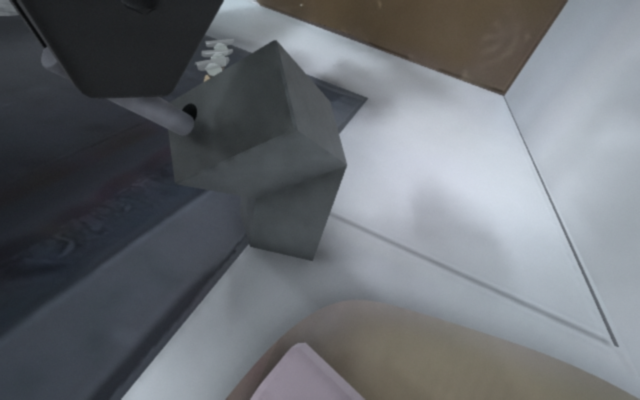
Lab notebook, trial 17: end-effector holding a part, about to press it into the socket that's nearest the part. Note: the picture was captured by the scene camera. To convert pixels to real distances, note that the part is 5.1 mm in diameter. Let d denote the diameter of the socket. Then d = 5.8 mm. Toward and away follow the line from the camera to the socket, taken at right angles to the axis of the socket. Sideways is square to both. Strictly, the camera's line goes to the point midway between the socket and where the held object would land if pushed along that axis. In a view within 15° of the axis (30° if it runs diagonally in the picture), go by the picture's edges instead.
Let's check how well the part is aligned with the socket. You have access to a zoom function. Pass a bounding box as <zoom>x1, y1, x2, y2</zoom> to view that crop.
<zoom>100, 60, 240, 200</zoom>
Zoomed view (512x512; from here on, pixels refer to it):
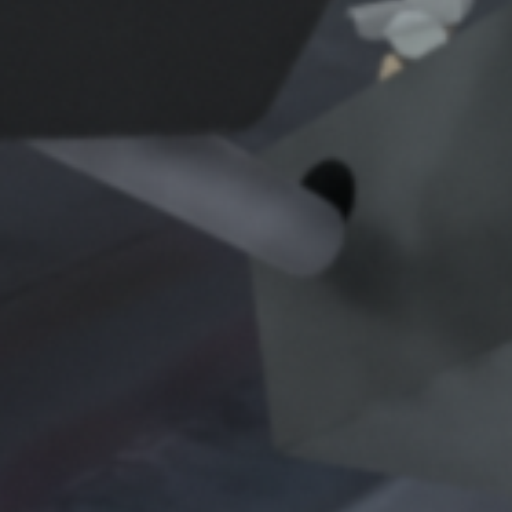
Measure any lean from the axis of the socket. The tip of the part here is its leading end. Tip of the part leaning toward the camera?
No
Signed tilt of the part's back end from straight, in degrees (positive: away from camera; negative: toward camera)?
-4°
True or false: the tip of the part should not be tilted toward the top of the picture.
False
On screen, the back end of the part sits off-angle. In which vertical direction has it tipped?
Up
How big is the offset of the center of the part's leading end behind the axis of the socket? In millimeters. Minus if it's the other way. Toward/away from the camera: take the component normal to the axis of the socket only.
-3
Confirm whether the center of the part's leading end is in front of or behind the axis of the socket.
in front
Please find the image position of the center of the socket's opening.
(323, 200)
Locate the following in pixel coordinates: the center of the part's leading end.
(313, 240)
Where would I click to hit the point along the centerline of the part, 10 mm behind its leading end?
(179, 166)
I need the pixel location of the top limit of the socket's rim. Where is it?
(339, 159)
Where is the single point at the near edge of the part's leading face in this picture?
(341, 252)
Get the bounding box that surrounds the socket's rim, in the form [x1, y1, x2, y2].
[293, 159, 355, 241]
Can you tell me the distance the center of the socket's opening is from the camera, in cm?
8.1 cm
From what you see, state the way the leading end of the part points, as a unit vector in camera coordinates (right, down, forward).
[0.31, 0.17, 0.94]
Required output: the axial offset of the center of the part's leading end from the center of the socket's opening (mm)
2 mm
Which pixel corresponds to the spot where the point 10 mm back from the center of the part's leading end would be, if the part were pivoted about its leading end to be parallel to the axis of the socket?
(165, 178)
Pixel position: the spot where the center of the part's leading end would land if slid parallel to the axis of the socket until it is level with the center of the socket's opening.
(340, 251)
